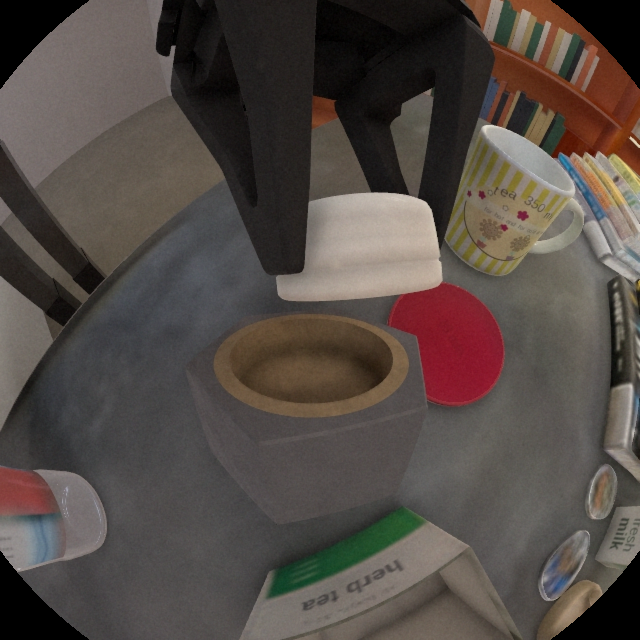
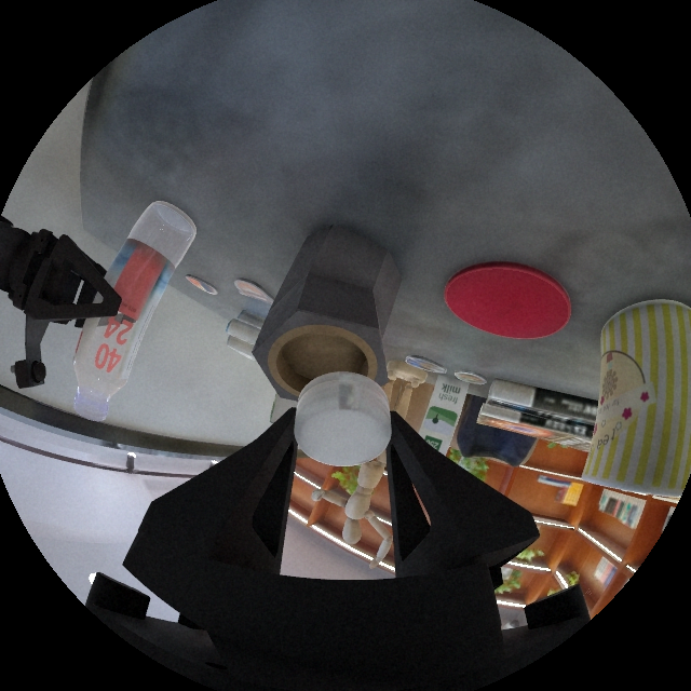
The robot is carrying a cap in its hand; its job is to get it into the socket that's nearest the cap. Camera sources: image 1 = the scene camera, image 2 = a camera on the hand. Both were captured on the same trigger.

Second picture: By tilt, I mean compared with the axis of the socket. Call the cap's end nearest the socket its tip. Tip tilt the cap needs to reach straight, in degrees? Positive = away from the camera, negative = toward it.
-13.7°

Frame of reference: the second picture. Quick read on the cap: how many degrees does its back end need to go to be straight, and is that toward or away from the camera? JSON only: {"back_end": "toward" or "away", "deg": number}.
{"back_end": "away", "deg": 13.7}

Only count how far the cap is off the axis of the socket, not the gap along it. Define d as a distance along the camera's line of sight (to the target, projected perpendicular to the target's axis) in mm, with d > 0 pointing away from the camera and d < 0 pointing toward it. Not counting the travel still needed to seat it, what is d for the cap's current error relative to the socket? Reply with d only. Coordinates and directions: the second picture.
6.1
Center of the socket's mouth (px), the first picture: (311, 350)
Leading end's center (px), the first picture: (360, 289)
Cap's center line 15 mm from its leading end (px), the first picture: (354, 231)
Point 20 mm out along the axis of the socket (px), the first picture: (311, 280)
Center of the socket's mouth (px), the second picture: (322, 369)
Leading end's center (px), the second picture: (343, 407)
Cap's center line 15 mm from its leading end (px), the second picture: (342, 431)
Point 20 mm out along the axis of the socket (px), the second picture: (318, 402)
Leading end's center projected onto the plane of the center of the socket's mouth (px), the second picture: (343, 378)
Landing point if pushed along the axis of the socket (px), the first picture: (355, 350)
